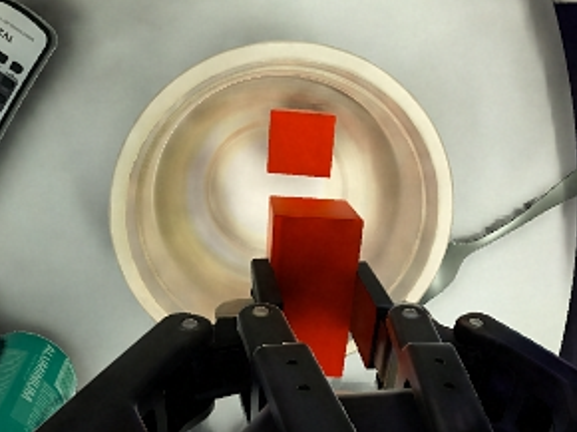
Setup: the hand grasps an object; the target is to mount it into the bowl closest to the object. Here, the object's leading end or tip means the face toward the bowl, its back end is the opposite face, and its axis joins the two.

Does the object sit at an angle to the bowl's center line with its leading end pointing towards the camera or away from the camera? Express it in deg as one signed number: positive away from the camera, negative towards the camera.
5
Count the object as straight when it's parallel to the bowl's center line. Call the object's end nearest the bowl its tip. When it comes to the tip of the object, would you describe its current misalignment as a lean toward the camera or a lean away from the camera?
Away
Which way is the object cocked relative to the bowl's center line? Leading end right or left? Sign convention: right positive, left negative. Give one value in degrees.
1
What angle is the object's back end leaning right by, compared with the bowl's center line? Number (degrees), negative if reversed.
-1
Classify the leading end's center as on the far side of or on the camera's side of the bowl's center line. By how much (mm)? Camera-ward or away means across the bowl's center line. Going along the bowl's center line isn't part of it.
Far side, 10 mm
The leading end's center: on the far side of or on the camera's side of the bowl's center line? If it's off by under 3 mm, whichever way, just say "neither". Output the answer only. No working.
Far side
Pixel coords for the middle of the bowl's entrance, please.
[286, 223]
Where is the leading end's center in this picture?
[302, 271]
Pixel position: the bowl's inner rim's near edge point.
[232, 68]
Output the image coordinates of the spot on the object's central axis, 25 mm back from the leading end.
[309, 297]
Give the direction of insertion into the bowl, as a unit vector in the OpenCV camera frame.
[-0.06, -0.49, 0.87]
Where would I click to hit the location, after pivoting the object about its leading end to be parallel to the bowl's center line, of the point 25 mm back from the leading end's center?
[312, 302]
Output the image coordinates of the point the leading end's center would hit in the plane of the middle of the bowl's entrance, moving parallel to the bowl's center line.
[293, 245]
